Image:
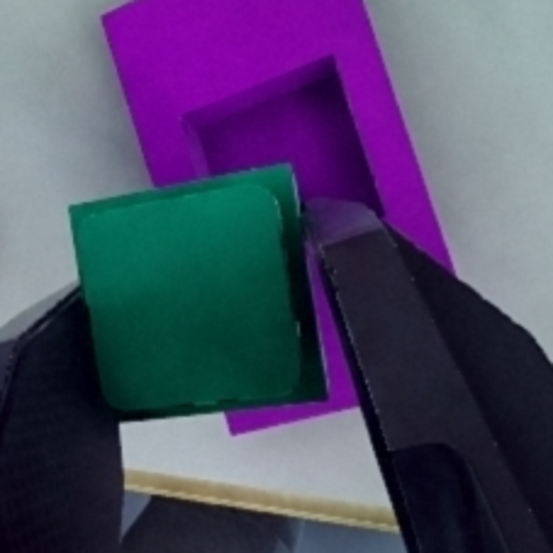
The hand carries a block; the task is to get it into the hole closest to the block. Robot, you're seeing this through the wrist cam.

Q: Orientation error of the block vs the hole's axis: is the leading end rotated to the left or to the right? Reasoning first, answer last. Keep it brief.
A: Leading end at (214, 291)
20 mm back along its center line: (190, 299)
If it were straight, that would be at (178, 303)
The difference has a component of 11.4 px to the right
At about 7.33 px/mm, that's 11.4 / 7.33 = 1.6 mm
Its rear end leans asin(1.6 / 20) = 5° that way, so its leading end points to the left
Answer: Left

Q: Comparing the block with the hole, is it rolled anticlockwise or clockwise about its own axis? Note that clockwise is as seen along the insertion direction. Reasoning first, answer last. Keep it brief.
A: Across its leading end, its midline runs from (199, 197) to (229, 386)
Matched to the hole, that would run from (185, 200) to (243, 383)
So it's rolled about 8° clockwise
Answer: Clockwise

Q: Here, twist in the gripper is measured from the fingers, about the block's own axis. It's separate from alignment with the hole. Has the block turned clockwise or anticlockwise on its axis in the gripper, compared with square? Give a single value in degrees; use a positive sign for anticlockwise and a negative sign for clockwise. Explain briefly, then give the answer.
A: Across its leading end, its midline runs from (199, 197) to (229, 386)
Square in the fingers, that would run from (187, 200) to (241, 383)
So it's rolled about 8° clockwise
Answer: -8

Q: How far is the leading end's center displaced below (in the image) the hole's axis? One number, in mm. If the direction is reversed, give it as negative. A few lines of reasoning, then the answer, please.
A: Leading end at (214, 291), hole at (278, 163)
Gap along the axis ≈ 24.1 mm
Pushed straight in, it lands at (242, 281)
Its miss has a component of 118.0 px toward the bottom of the picture
Scale that way ≈ 5.13 px/mm
Offset = 118.0 / 5.13 = 23.0 mm
Answer: 23.0
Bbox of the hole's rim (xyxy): [178, 53, 387, 267]
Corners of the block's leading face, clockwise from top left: (109, 214), (295, 179), (327, 374), (138, 396)
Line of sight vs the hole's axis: 10°
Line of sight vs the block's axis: 10°
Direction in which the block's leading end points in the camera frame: [0.24, -0.01, 0.97]
